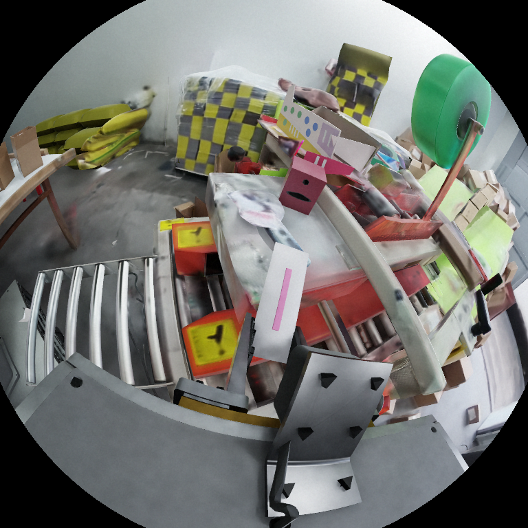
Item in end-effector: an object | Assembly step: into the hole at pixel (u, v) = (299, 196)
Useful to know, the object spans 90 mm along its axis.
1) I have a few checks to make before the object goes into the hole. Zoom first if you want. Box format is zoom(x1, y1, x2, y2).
zoom(140, 170, 390, 420)
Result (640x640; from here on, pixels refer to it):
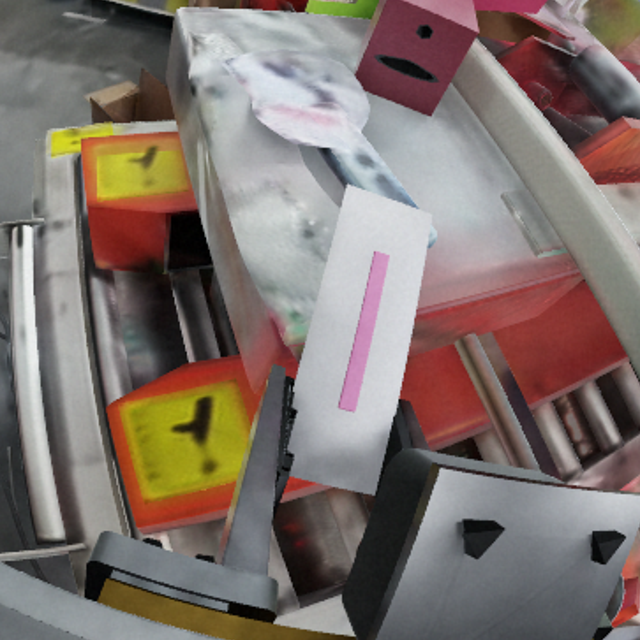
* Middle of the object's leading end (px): (390, 199)
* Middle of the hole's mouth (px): (407, 67)
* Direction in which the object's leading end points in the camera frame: [0.24, -0.87, 0.43]
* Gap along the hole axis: 113.5 mm
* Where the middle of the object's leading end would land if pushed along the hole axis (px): (406, 42)
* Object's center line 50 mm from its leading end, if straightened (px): (373, 331)
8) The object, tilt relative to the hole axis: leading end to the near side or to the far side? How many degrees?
Near side, 14 degrees
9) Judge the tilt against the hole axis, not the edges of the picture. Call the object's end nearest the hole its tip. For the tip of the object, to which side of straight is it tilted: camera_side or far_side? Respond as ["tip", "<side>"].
["tip", "camera_side"]
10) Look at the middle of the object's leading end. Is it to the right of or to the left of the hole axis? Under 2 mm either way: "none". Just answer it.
none
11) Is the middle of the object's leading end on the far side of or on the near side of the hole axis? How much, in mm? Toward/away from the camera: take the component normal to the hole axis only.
Near side, 14.6 mm
